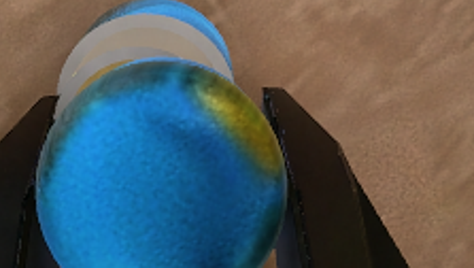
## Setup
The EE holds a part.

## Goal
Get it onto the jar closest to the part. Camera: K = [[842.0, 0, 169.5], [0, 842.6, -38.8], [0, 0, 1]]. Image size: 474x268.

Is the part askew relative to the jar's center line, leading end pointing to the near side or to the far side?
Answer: far side
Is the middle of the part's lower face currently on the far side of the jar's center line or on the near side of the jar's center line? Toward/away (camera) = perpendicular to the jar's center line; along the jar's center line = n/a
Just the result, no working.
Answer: far side
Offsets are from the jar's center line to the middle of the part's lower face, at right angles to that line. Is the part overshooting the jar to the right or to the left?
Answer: right
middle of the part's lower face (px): [163, 167]
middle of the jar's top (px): [138, 131]
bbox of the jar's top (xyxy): [53, 47, 224, 214]
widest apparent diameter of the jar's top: 174 px
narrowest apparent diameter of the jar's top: 167 px
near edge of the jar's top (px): [154, 46]
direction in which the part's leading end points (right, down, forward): [0.01, 0.07, 1.00]
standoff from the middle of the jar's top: 4 mm
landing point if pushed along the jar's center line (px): [164, 158]
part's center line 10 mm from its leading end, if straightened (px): [160, 191]
